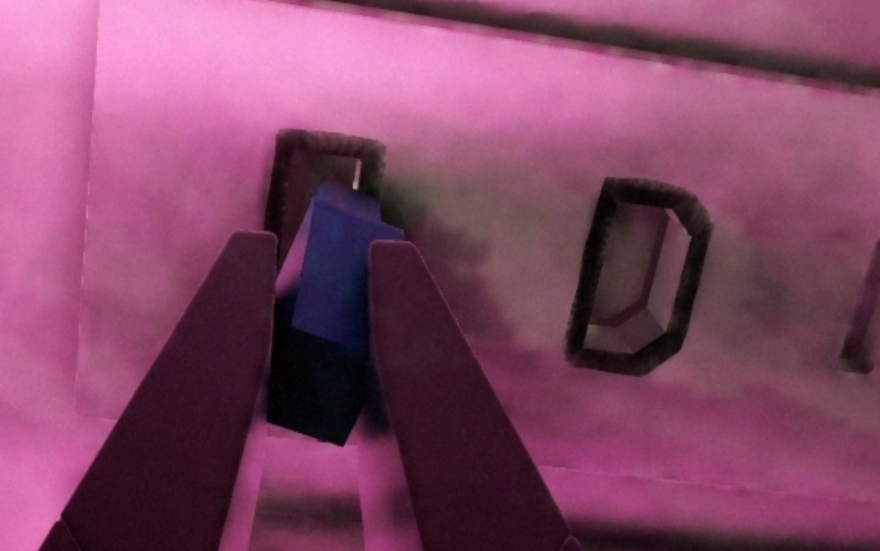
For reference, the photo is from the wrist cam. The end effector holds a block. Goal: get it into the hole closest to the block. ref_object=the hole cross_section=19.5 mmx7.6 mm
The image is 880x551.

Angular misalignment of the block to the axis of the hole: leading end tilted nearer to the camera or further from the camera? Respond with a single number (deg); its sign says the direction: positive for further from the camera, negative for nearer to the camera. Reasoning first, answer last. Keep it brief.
If it were straight, the block would be seen about 19° from end-on
It's seen about 25° from end-on
Its rear end leans 25 - 19 = 6° further from the camera, so its leading end points nearer to the camera
=> -6
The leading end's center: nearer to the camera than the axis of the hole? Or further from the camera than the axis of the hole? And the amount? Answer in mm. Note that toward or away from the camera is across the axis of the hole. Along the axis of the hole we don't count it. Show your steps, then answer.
Leading end at (317, 260), hole at (315, 239)
Gap along the axis ≈ 1.8 mm
Pushed straight in, it lands at (317, 255)
Its miss has a component of 15.7 px further from the camera
Scale that way ≈ 8.62 px/mm
Offset = 15.7 / 8.62 = 1.8 mm
=> Further, 1.8 mm
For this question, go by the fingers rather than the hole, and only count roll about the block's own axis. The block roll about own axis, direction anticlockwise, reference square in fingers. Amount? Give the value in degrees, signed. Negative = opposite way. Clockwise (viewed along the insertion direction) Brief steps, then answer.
Across its leading end, its midline runs from (289, 250) to (344, 270)
Square in the fingers, that would run from (287, 258) to (346, 262)
So it's rolled about 19° clockwise
=> -19
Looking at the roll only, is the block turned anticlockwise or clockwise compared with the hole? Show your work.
Across its leading end, its midline runs from (289, 250) to (344, 270)
Matched to the hole, that would run from (287, 257) to (346, 264)
So it's rolled about 15° clockwise
=> Clockwise
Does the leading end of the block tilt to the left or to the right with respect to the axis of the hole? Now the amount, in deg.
0°
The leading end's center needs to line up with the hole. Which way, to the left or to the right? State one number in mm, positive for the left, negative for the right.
0.2
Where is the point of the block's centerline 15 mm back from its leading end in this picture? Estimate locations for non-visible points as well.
(317, 325)
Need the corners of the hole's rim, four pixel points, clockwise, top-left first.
(292, 148), (363, 158), (338, 324), (271, 316)
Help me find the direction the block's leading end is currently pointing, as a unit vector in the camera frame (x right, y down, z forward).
[-0.08, -0.44, 0.89]
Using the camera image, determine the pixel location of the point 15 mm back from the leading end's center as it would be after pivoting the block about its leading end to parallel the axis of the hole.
(316, 312)
